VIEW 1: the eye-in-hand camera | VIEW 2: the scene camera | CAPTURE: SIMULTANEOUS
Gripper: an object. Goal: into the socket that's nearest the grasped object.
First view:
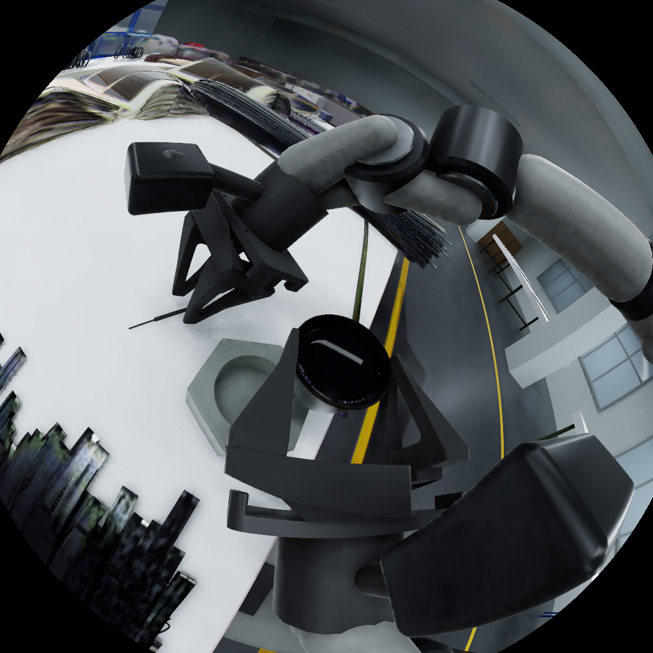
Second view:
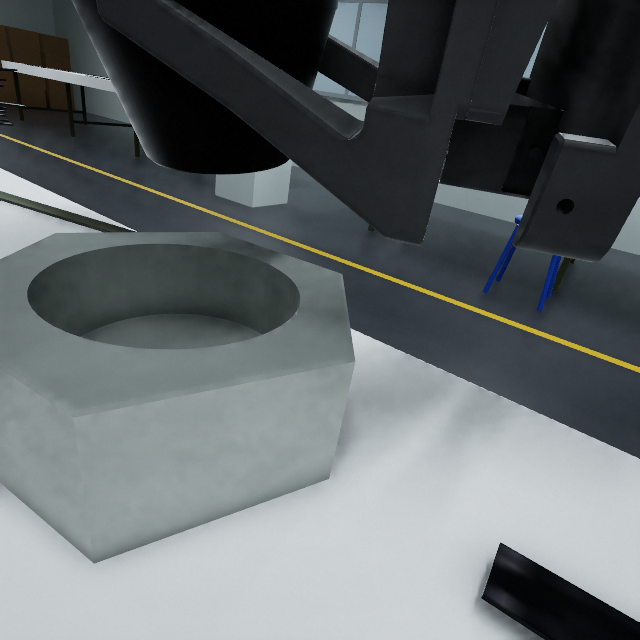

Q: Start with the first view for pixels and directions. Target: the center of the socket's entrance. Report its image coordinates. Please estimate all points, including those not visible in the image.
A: (255, 393)
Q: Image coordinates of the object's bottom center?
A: (322, 385)
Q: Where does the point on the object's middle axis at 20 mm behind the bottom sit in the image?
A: (332, 372)
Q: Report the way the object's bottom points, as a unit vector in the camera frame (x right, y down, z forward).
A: [-0.36, 0.61, 0.71]
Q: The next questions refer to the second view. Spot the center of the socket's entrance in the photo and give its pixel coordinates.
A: (177, 283)
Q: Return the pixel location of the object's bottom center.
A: (222, 153)
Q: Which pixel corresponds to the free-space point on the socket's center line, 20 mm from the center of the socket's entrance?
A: (177, 203)
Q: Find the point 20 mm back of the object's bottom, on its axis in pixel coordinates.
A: (216, 79)
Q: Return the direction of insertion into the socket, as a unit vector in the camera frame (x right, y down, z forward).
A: [-0.15, 0.88, 0.44]
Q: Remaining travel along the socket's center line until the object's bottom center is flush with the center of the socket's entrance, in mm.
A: 27.2 mm
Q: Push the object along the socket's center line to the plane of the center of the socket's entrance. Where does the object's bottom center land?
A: (218, 239)
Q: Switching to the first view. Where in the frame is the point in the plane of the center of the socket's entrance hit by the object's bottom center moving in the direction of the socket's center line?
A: (305, 397)
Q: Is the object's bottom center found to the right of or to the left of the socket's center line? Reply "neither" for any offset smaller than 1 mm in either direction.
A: right
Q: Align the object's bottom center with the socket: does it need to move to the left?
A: yes
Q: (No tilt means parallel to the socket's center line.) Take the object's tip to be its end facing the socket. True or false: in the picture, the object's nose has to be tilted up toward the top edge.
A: True
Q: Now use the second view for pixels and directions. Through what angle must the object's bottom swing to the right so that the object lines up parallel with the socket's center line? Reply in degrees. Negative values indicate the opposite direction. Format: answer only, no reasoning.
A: -8
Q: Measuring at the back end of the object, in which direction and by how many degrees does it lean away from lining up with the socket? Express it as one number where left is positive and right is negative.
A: +8°
